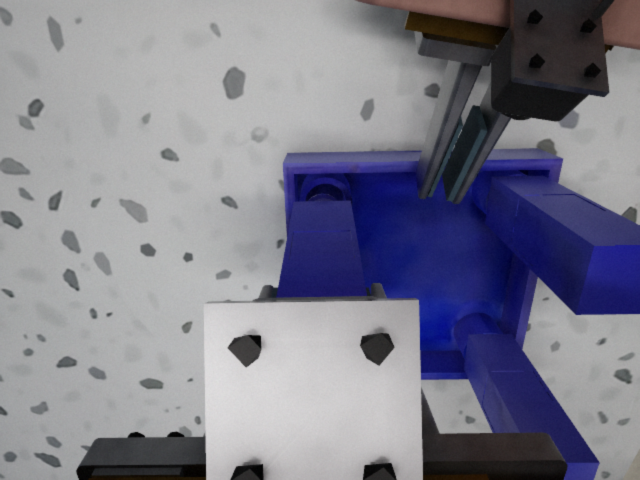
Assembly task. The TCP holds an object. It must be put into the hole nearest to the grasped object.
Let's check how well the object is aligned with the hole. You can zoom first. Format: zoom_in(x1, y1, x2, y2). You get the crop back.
zoom_in(260, 180, 380, 300)
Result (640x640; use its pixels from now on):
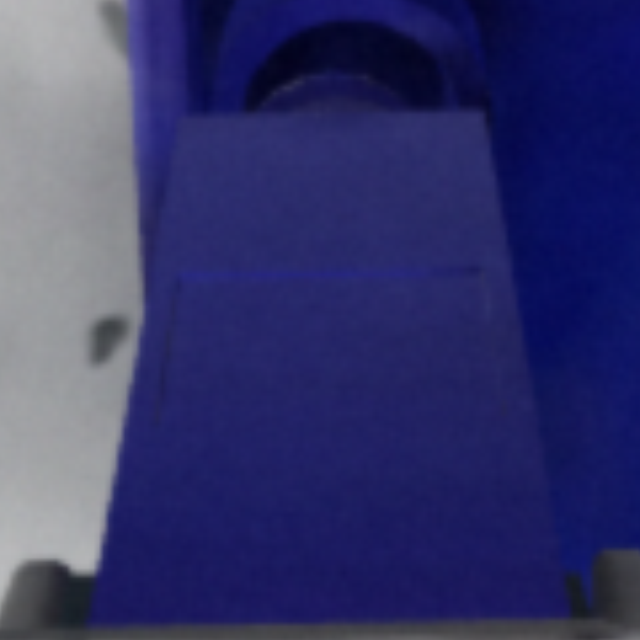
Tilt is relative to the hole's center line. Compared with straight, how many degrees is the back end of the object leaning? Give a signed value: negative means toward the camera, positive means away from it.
+2.9°
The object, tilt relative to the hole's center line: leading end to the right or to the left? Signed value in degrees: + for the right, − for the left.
-0.5
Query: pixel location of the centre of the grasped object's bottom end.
[335, 157]
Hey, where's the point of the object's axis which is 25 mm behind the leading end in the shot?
[335, 250]
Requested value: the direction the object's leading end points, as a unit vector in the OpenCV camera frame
[0.01, -0.44, 0.90]
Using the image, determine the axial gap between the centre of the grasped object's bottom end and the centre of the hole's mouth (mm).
8.0
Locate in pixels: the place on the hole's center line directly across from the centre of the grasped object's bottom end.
[350, 148]
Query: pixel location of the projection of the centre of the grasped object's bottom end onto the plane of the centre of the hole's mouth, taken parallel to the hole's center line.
[335, 134]
